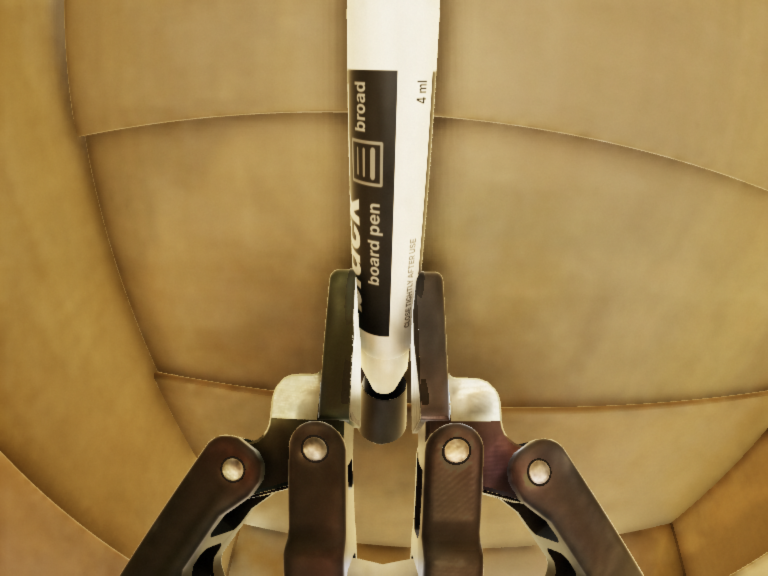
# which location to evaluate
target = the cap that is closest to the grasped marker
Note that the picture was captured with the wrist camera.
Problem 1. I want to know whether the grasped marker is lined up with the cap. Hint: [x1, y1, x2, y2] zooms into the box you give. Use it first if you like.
[300, 230, 490, 420]
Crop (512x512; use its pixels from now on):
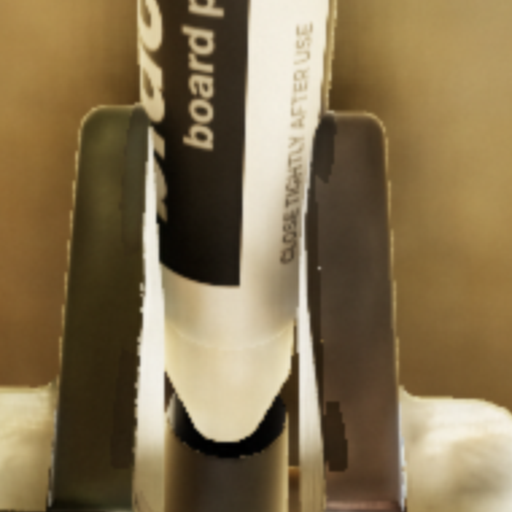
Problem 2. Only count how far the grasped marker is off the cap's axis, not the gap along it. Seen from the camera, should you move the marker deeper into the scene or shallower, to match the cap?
Deeper
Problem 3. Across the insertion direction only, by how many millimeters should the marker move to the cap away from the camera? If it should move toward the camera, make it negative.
+1.9 mm
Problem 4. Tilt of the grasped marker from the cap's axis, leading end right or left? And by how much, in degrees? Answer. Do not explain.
1° right
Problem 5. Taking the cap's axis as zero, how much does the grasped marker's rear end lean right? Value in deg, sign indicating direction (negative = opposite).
-1
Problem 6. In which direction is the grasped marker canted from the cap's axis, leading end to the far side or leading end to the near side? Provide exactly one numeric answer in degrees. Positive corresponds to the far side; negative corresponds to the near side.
0
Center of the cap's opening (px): (226, 414)
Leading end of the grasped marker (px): (226, 416)
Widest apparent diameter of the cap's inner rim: 116 px
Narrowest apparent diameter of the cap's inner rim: 85 px
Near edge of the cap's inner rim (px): (223, 459)
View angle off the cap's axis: 42°
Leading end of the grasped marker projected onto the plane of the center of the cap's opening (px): (225, 425)
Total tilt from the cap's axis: 1°
